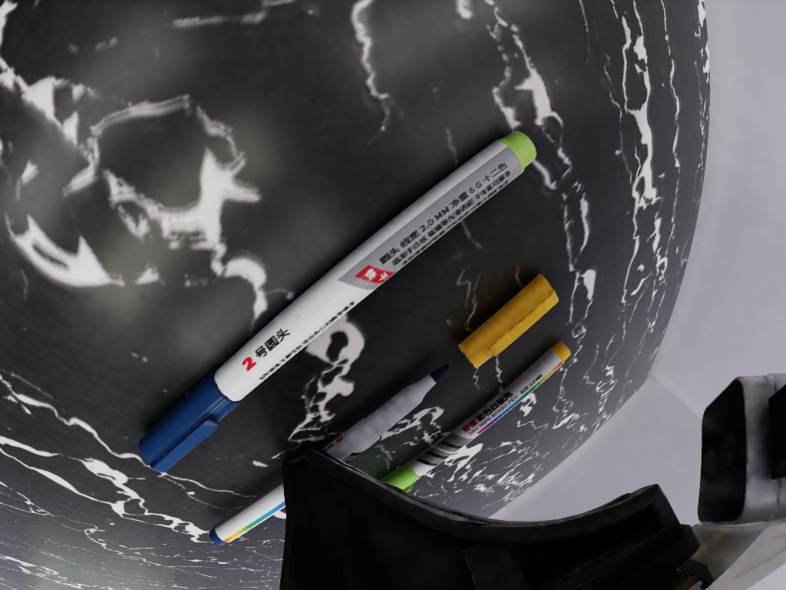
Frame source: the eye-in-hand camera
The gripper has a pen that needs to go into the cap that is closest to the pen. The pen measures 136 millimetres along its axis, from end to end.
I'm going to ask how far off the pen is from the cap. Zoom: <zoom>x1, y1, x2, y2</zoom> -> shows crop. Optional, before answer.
<zoom>390, 310, 510, 430</zoom>
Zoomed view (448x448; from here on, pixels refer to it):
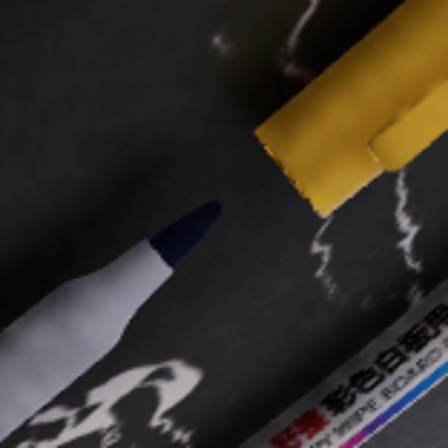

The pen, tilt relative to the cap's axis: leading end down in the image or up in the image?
up

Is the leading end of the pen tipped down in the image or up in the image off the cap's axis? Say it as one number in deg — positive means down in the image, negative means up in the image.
-2

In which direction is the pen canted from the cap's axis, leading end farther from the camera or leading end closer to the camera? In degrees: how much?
farther, 1°
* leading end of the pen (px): (220, 203)
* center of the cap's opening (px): (288, 175)
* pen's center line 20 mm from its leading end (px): (61, 337)
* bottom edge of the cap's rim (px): (318, 212)
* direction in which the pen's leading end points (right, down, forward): [0.76, -0.65, 0.01]
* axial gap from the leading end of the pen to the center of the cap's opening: 6.8 mm
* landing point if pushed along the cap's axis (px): (275, 159)
